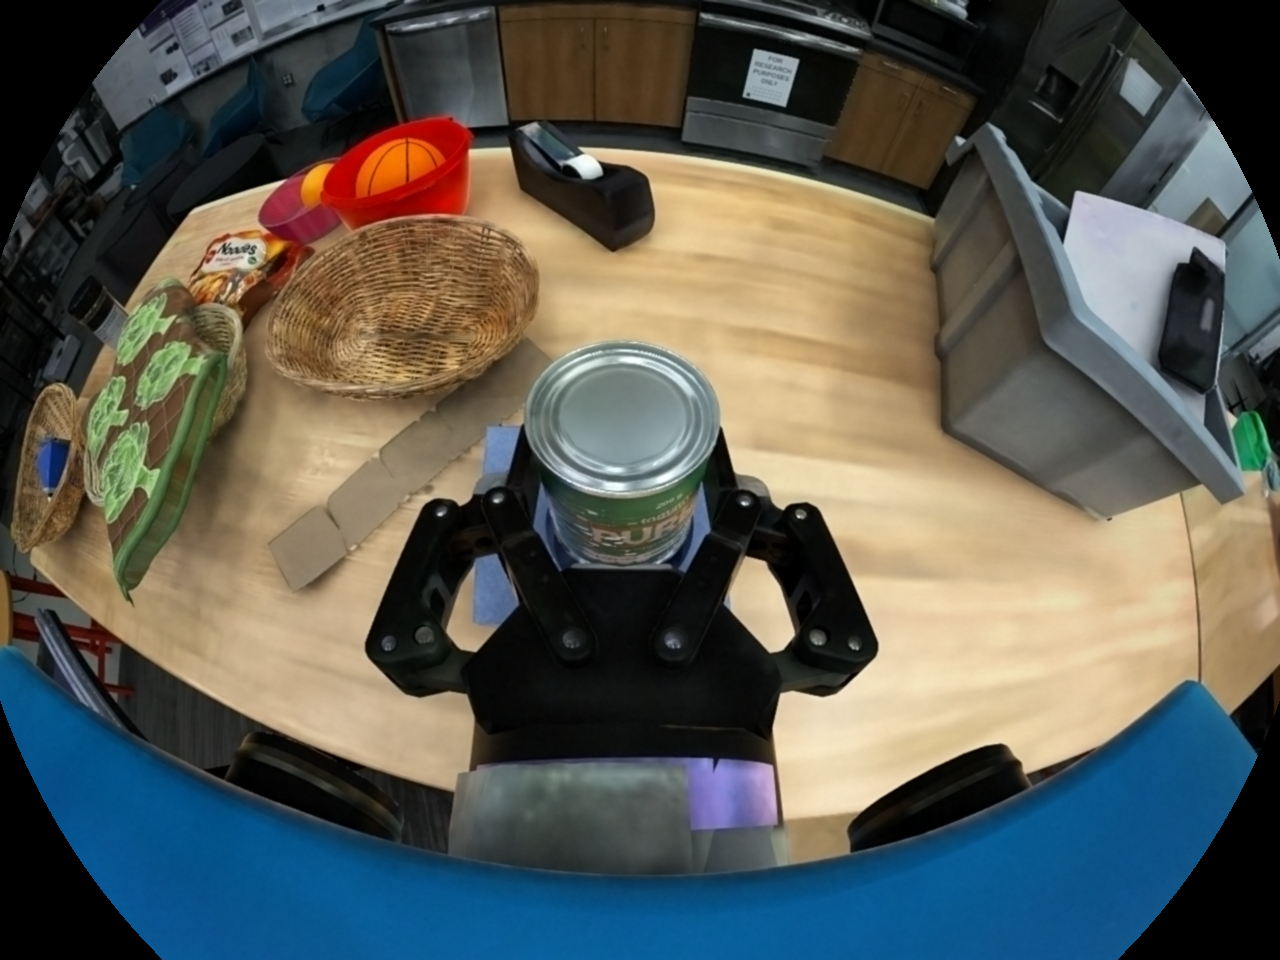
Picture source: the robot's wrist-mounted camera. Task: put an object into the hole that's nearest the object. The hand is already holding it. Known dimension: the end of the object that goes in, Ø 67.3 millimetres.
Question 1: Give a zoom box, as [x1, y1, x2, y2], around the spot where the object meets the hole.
[450, 340, 760, 650]
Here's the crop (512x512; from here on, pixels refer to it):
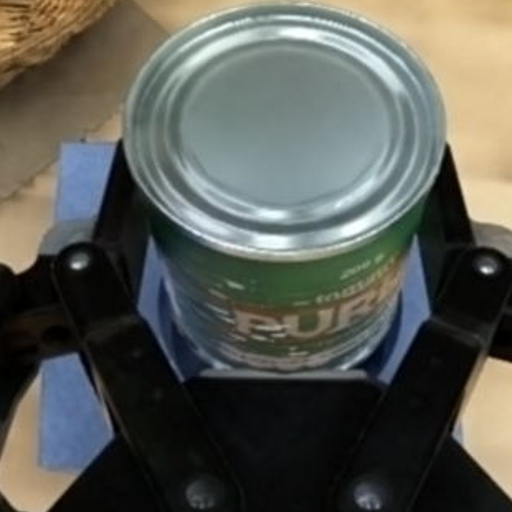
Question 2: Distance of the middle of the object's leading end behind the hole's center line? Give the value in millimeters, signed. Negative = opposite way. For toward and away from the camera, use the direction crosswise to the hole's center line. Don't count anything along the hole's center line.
5
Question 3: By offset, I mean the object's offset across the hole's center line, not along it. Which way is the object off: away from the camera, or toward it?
away
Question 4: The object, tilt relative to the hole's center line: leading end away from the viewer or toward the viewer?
toward
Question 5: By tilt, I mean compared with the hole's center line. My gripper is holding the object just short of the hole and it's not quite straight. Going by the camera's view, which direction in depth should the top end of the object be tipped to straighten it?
Toward the camera
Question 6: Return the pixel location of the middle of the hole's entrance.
(280, 300)
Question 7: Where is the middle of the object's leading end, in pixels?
(283, 278)
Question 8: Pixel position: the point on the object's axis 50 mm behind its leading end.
(284, 181)
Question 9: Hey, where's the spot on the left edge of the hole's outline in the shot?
(158, 294)
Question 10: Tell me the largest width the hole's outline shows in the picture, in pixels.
244 px
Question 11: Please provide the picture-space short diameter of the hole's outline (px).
234 px
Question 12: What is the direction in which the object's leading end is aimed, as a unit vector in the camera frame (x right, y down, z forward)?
[-0.04, 0.51, 0.86]
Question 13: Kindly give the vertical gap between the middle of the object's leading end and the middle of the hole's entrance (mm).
7 mm
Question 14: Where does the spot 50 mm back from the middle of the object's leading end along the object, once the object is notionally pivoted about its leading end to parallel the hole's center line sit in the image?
(286, 214)
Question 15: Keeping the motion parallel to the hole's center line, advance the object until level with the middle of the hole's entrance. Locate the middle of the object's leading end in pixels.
(282, 285)
